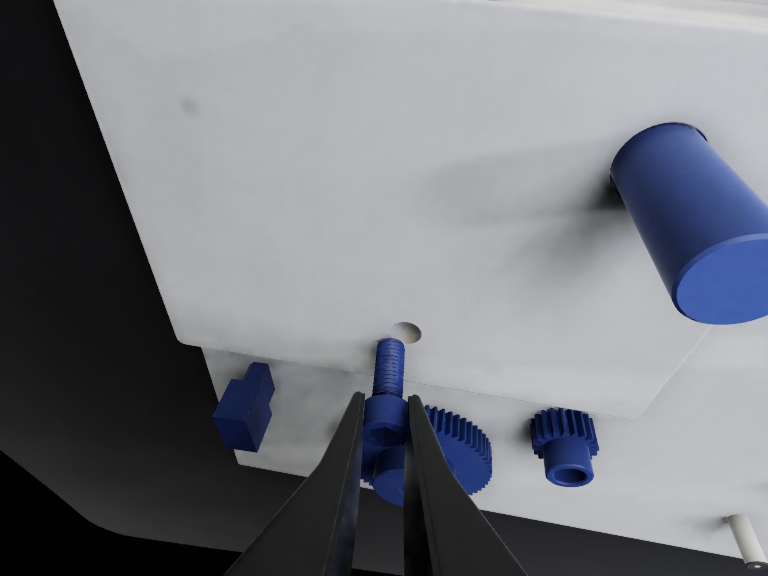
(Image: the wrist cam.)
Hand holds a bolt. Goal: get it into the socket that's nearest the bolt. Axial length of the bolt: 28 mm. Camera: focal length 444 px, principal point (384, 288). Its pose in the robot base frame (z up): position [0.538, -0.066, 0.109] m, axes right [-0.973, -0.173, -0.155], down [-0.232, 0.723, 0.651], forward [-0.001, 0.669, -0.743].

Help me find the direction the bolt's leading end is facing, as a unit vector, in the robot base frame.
[0.09, -0.03, -1.00]

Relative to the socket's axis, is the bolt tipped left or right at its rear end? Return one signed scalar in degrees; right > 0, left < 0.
5

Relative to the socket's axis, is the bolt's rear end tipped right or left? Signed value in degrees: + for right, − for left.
5

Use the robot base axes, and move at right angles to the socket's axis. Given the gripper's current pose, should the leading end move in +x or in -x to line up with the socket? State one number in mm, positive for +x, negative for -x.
-3

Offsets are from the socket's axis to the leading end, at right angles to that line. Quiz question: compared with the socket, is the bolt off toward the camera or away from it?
Away from it

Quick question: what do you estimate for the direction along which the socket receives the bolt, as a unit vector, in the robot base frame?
[0.00, 0.00, -1.00]

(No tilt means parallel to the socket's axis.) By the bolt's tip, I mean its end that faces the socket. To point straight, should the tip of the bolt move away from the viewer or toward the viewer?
away

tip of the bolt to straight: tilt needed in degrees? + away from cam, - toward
+2°

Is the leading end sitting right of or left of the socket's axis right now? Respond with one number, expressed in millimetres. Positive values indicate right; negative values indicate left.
-3

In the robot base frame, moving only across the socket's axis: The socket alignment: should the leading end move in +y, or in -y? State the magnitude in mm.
-y, 6 mm
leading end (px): (391, 346)
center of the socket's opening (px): (405, 333)
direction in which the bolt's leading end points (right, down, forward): [0.07, -0.69, 0.72]
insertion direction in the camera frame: [0.15, -0.65, 0.74]
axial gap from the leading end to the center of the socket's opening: 1 mm
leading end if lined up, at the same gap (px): (405, 336)
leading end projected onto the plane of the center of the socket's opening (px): (391, 344)
